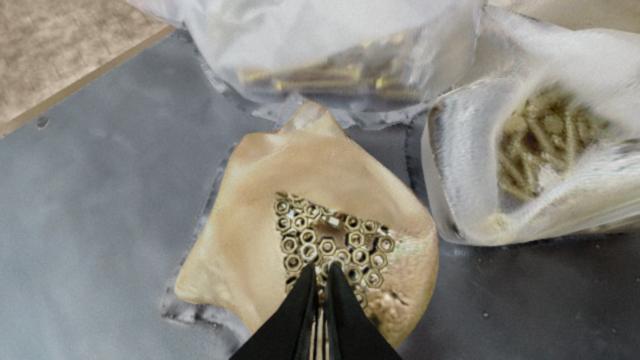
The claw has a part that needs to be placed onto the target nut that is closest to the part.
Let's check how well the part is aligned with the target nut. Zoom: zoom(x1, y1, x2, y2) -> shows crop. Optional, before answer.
zoom(270, 240, 370, 340)
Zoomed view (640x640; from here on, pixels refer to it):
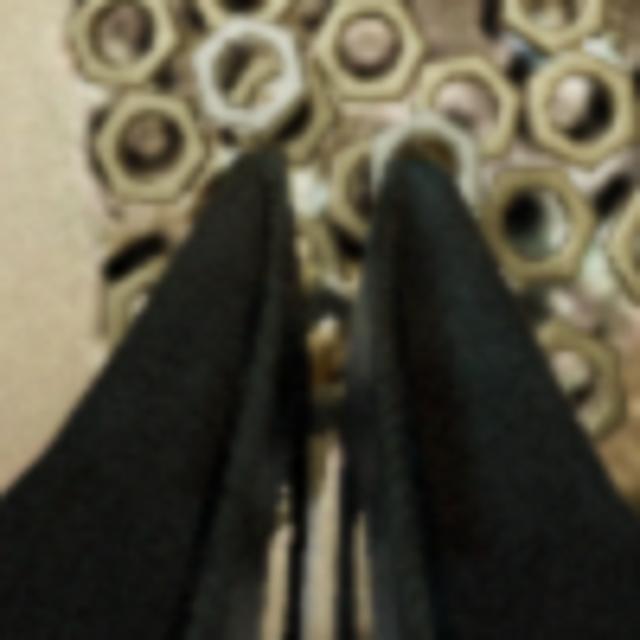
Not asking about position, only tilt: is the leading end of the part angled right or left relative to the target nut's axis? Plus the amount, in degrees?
Unclear from this view: somewhere between 21 deg left and 8 deg right. I'd look again from closer, or from another side.
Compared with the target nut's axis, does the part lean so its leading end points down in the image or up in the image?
Up
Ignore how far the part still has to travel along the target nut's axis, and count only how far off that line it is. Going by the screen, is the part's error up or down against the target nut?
The error is down on the screen.
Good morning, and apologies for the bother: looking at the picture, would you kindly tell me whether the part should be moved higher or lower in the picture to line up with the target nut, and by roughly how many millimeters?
Higher, by 4 mm
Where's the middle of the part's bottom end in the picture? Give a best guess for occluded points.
[322, 343]
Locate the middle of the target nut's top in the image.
[289, 271]
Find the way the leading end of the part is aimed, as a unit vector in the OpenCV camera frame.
[0.01, 0.19, 0.98]
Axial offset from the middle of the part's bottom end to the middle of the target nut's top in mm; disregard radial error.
Can't tell exactly from nearly end-on: about 9 to 22 mm. A side view would settle it.
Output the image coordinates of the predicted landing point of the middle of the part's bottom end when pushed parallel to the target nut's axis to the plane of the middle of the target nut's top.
[325, 330]
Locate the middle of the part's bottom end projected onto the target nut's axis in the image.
[281, 278]
